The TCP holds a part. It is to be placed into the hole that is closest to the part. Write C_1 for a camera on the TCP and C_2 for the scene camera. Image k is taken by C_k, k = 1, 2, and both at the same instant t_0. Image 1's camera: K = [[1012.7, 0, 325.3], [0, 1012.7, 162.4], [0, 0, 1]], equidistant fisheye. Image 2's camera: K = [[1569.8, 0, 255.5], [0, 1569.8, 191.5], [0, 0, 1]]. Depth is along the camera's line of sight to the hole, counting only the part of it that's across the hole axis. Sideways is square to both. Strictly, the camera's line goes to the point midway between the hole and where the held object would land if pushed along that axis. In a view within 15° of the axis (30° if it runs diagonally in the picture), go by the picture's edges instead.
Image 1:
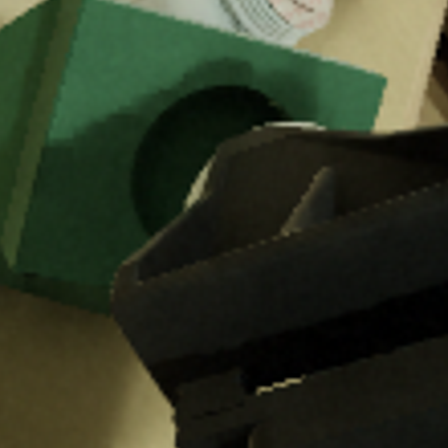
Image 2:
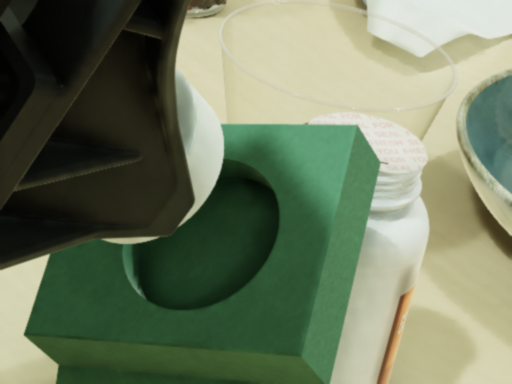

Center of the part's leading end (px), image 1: x=279, y=219
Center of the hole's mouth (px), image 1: x=221, y=177
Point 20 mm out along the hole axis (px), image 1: x=250, y=200
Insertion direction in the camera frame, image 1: [-0.43, -0.26, 0.86]
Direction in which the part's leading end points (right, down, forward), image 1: [-0.42, -0.33, 0.84]
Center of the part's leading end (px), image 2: x=143, y=163
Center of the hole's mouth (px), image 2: x=199, y=232
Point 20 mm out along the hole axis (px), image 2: x=168, y=196
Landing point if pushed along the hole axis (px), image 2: x=200, y=230
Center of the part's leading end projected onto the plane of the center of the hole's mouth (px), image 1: x=222, y=174

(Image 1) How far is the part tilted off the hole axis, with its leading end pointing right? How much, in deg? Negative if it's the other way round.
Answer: 0

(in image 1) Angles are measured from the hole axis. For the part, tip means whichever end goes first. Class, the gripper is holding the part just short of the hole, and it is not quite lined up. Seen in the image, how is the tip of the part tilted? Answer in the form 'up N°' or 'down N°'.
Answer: up 4°

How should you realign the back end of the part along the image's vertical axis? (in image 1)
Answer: Tilt it up

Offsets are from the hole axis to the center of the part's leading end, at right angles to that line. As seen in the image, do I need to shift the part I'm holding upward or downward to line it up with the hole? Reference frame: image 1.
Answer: downward

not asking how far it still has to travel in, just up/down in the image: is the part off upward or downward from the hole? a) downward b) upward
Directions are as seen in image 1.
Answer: b

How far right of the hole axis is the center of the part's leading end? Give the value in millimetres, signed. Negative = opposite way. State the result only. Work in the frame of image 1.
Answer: +0.4

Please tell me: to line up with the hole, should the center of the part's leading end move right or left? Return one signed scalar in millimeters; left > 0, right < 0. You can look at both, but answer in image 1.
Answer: +0.4

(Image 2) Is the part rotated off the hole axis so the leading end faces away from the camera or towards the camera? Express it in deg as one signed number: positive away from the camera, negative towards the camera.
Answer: +4

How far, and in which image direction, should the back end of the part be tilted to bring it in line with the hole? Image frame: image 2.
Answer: 2° to the right

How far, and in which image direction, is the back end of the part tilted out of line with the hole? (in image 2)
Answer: 2° to the left
